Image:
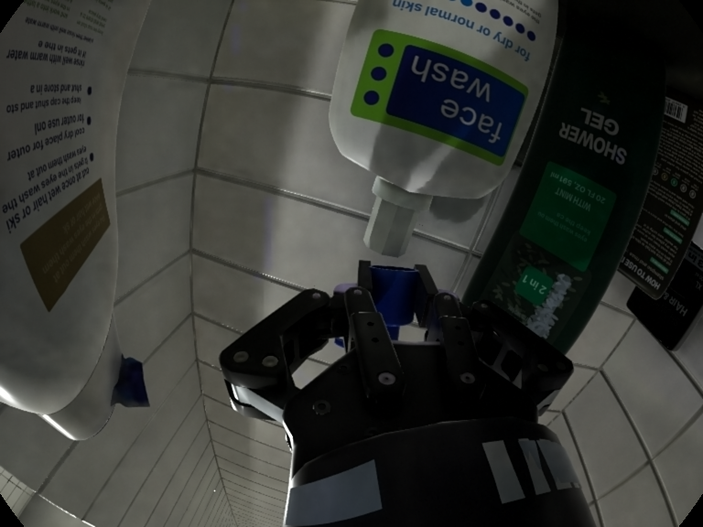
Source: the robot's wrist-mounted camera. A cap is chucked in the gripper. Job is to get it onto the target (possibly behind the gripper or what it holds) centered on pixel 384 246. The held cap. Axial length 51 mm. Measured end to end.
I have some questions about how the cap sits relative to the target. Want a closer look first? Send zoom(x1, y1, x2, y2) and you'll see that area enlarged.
zoom(310, 210, 460, 360)
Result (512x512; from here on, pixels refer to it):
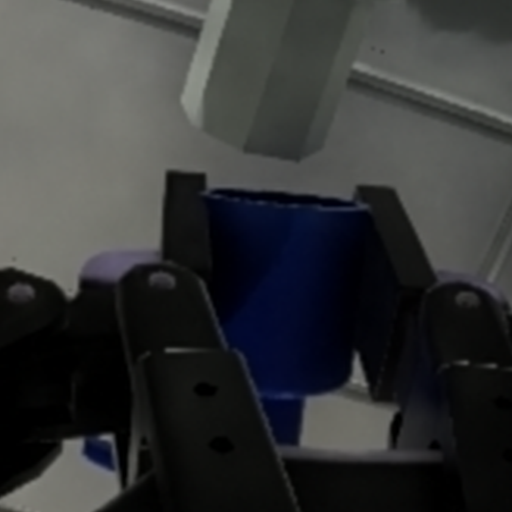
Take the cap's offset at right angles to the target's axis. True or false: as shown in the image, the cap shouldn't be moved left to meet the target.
False
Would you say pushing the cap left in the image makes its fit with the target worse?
No
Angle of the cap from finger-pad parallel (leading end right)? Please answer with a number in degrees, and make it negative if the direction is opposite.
-0.4
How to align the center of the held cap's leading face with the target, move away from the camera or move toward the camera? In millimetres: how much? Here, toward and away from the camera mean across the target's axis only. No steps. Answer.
away, 1.6 mm
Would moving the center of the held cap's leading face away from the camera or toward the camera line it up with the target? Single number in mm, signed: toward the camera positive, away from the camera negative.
-1.6
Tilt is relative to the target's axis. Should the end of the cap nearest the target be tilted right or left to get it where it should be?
right
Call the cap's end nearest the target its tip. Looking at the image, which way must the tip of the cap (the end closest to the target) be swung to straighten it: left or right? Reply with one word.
right
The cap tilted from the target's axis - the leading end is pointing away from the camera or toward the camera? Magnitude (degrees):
away, 19.9°
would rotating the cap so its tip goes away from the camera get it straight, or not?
no
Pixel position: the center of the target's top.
[251, 124]
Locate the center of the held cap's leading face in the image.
[284, 197]
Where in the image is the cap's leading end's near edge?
[275, 204]
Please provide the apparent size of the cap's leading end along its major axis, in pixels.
175 px
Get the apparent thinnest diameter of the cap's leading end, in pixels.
14 px
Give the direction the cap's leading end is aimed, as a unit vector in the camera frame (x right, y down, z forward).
[0.07, -0.99, -0.07]
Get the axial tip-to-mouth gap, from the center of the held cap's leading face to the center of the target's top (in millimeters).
9.8 mm
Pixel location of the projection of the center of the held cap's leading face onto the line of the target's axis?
[234, 175]
